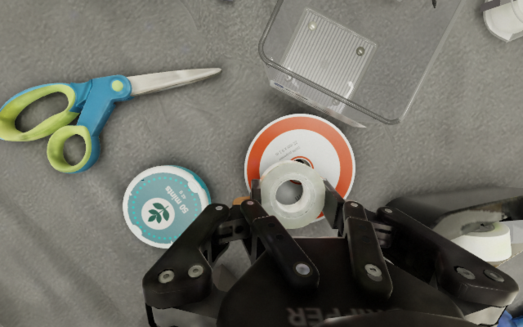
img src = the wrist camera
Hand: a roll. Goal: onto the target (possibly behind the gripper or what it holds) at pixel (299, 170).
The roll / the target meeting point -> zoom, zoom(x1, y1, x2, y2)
zoom(130, 50, 380, 300)
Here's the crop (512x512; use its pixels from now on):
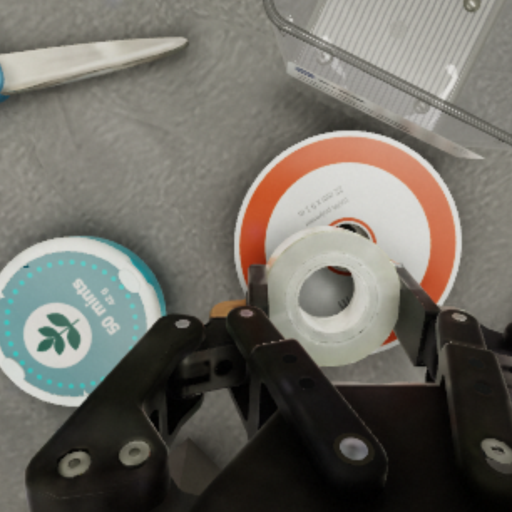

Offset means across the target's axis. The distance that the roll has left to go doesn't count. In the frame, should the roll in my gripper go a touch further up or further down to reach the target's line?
up
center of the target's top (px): (348, 247)
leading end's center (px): (327, 285)
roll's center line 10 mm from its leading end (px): (332, 291)
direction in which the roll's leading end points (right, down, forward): [-0.04, -0.11, 0.99]

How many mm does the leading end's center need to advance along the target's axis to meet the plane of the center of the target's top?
Can't tell exactly when looking along the axis: about 0 to 13 mm. A look from the side would settle it.
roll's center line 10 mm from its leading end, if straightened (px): (332, 291)
